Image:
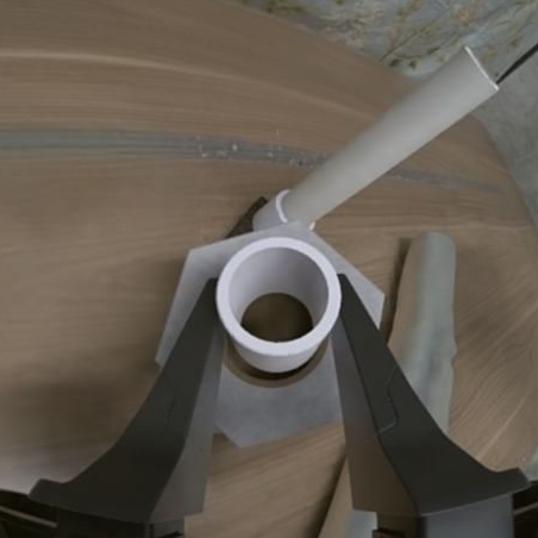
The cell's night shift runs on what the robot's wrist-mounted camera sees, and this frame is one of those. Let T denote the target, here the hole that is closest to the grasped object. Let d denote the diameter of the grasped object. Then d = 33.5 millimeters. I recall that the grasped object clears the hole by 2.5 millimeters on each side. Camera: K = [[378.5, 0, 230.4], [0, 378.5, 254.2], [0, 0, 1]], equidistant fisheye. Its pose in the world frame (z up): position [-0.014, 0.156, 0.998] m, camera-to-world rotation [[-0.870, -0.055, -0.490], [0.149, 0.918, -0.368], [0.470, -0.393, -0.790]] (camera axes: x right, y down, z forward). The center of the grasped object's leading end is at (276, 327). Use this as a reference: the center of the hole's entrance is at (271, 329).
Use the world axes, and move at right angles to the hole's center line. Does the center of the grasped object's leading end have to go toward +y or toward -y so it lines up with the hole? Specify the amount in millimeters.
+y, 0.1 mm
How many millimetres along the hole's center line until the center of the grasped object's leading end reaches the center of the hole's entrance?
Hard to tell when looking along the axis: roughly 0 to 11 mm. A side view would settle it.
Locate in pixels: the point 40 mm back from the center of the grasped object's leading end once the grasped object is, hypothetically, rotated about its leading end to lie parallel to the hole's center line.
(277, 304)
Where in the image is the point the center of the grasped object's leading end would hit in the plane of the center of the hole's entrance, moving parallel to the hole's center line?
(276, 328)
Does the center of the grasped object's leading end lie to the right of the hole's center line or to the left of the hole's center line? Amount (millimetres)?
right, 1.9 mm
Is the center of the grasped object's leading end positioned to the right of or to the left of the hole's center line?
right
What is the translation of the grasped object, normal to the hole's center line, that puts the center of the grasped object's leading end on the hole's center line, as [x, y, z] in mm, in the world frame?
[1.6, 0.1, -1.1]
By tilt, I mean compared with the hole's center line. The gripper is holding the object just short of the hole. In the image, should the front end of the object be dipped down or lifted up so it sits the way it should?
up
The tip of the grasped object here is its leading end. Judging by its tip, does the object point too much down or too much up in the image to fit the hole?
down
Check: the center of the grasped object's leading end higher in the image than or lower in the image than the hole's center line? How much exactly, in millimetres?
higher, 0.4 mm
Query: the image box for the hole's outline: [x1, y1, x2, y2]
[220, 279, 322, 380]
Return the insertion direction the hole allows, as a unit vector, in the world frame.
[-0.57, -0.02, -0.82]
